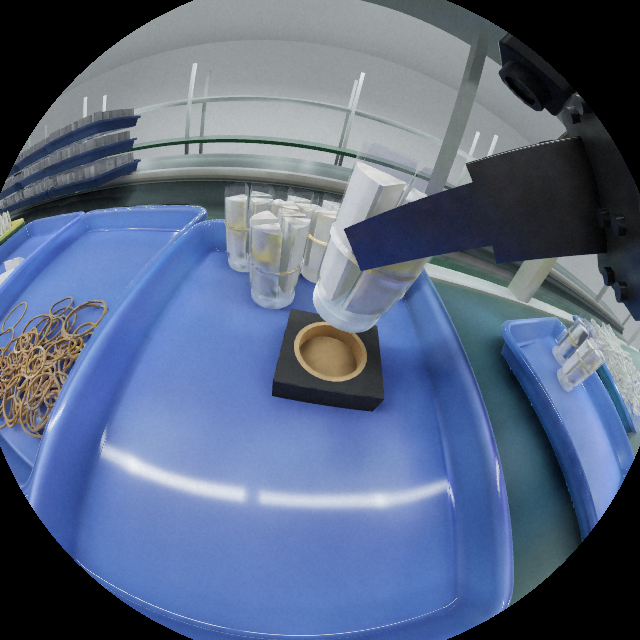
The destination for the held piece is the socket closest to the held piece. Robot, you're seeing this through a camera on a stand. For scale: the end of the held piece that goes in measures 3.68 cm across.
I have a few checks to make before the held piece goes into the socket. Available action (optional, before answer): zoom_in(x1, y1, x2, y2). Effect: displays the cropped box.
zoom_in(160, 120, 500, 460)
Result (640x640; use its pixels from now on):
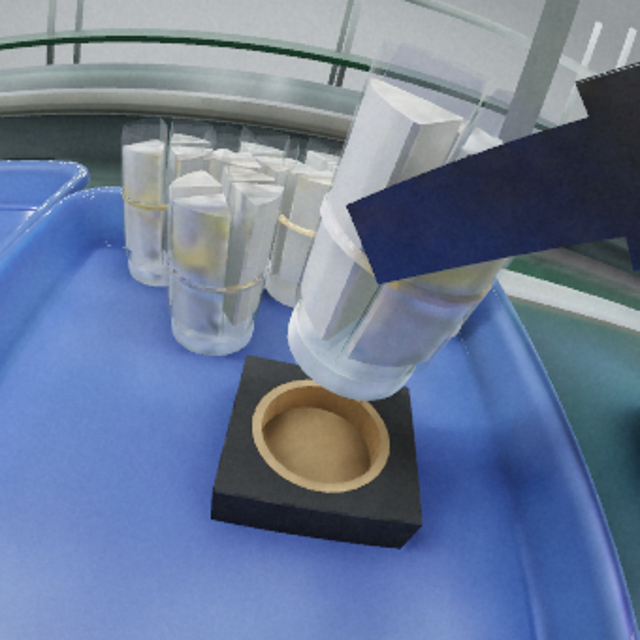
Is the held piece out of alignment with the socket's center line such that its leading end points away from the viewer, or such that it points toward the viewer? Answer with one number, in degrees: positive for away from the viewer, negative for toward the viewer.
6
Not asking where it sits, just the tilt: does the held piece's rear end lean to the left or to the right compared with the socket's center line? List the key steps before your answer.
Leading end at [349, 348]
50 mm back along its center line: [430, 199]
If it were straight, that would be at [406, 181]
The difference has a component of 28.0 px to the right
At about 4.66 px/mm, that's 28.0 / 4.66 = 6.0 mm
Its rear end leans asin(6.0 / 50) = 7° that way, so its leading end points to the left
Final answer: Right
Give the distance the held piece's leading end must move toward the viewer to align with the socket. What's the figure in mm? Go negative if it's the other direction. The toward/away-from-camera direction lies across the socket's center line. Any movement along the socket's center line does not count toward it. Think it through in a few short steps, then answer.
Leading end at [349, 348], socket at [322, 430]
Gap along the axis ≈ 33.1 mm
Pushed straight in, it lands at [322, 422]
Its miss has a component of 8.2 px away from the viewer
Scale that way ≈ 2.3 px/mm
Offset = 8.2 / 2.3 = 3.6 mm
Final answer: 3.6
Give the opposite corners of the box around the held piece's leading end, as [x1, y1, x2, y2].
[286, 301, 407, 402]
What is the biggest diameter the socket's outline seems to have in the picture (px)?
123
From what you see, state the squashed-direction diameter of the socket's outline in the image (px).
93
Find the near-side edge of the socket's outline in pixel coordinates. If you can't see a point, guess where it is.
[304, 479]
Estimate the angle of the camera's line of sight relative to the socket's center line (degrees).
40
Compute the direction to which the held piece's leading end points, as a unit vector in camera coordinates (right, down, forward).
[-0.27, 0.58, 0.77]
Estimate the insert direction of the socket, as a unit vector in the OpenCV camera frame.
[-0.19, 0.70, 0.69]
